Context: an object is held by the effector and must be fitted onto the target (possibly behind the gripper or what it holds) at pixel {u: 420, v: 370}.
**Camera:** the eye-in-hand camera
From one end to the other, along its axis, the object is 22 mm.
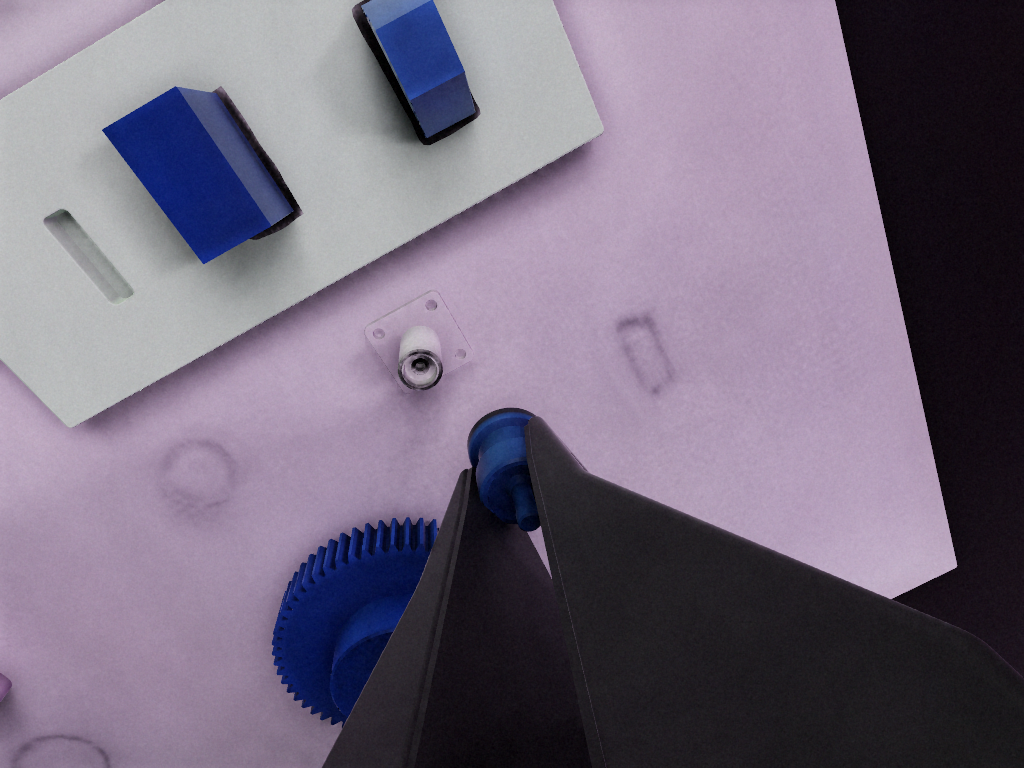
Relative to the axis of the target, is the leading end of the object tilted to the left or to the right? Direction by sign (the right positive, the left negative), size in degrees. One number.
-0.9
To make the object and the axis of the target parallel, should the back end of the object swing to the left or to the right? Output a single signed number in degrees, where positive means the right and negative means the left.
-0.9
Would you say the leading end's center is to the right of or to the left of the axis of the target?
right
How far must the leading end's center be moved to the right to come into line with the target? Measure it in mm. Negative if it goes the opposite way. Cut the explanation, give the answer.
-14
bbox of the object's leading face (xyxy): [466, 406, 546, 473]
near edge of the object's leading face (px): [502, 406]
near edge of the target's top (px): [416, 349]
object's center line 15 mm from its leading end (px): [522, 493]
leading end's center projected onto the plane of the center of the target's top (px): [498, 411]
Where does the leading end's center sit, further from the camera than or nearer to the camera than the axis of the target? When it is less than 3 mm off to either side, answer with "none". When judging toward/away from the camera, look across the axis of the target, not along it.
further
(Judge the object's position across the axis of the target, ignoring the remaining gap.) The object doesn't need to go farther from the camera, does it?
No, it doesn't.
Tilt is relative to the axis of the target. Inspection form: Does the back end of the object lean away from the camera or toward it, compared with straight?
The back end leans 5.0° away from the camera.
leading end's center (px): [506, 440]
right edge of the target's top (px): [443, 367]
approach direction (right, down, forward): [-0.14, -0.39, 0.91]
